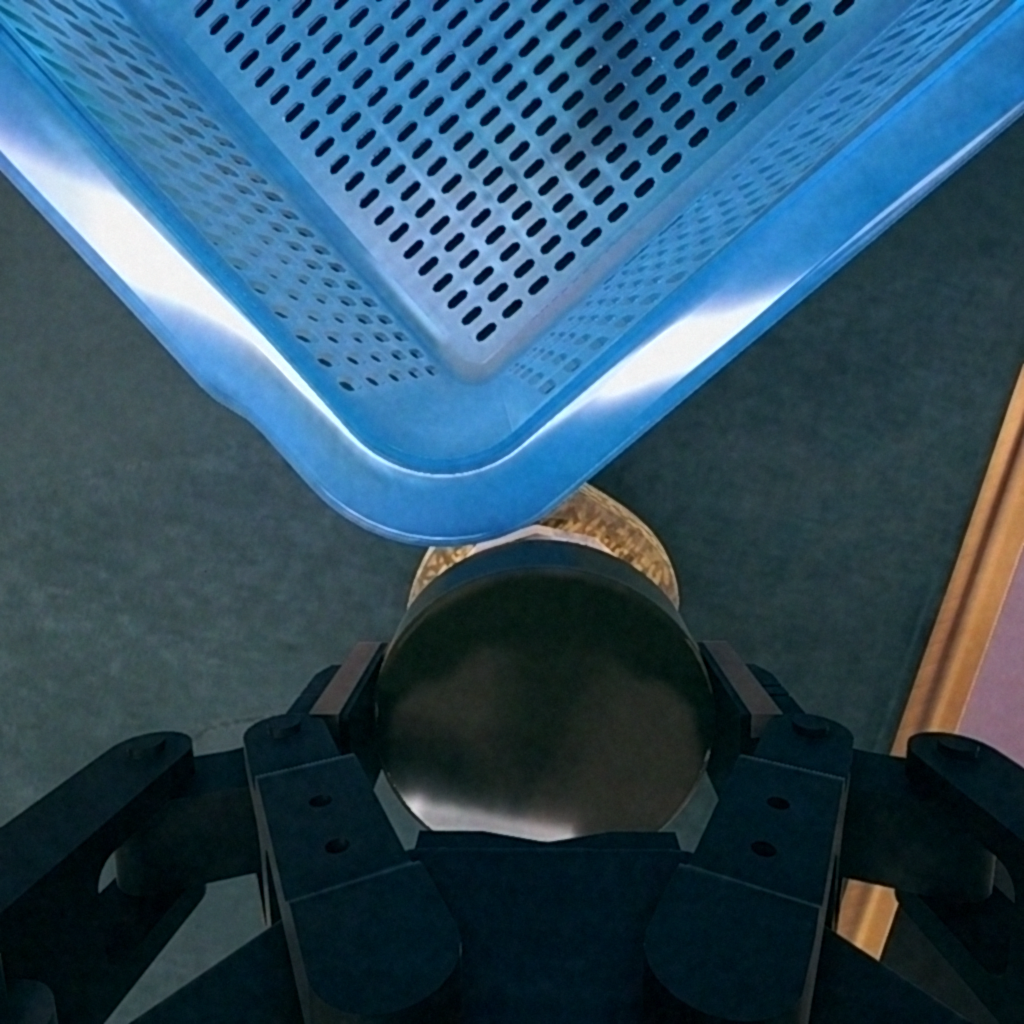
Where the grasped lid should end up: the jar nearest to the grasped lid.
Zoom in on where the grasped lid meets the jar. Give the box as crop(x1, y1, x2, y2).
crop(280, 450, 750, 920)
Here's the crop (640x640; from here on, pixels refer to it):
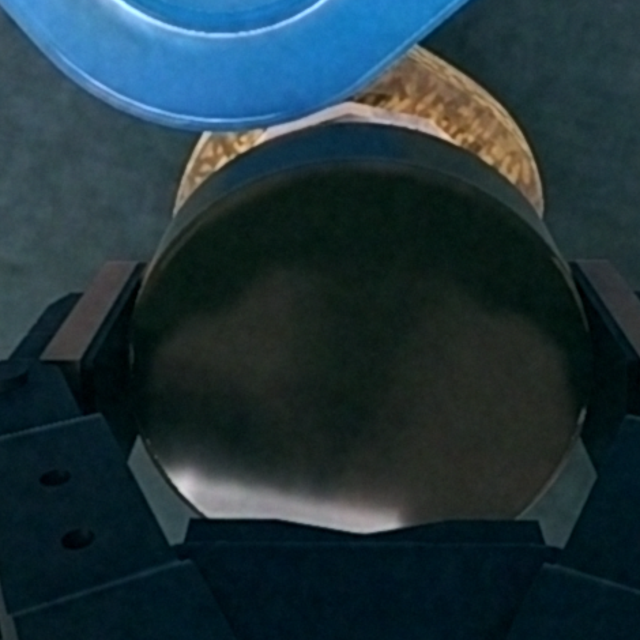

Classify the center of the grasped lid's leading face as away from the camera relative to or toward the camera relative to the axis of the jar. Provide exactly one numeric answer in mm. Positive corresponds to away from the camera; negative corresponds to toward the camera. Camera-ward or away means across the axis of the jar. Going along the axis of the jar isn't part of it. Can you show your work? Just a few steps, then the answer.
Leading end at (355, 317), jar at (357, 281)
Gap along the axis ≈ 16.0 mm
Pushed straight on, it lands at (355, 283)
Its miss has a component of 2.5 px away from the camera
Scale that way ≈ 5.69 px/mm
Offset = 2.5 / 5.69 = 0.4 mm
=> +0.4

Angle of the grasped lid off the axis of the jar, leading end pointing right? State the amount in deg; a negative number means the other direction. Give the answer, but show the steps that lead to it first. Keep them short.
Leading end at (355, 317)
10 mm back along its center line: (356, 352)
If it were straight, that would be at (356, 342)
The difference has a component of 0.4 px right
At about 6.97 px/mm, that's 0.4 / 6.97 = 0.1 mm
Its rear end leans asin(0.1 / 10) = 1° that way, so its leading end points left
=> -1

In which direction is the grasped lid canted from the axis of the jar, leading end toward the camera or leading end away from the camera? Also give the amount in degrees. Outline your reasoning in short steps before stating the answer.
If it were straight, the grasped lid would be seen about 20° from end-on
It's seen about 30° from end-on
Its rear end leans 30 - 20 = 10° away from the camera, so its leading end points toward the camera
=> 10° toward
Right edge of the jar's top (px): (526, 279)
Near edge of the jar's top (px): (353, 115)
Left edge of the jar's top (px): (190, 283)
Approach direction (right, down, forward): [0.04, -0.12, 0.99]
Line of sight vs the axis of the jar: 18°
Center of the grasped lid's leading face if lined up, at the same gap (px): (357, 314)
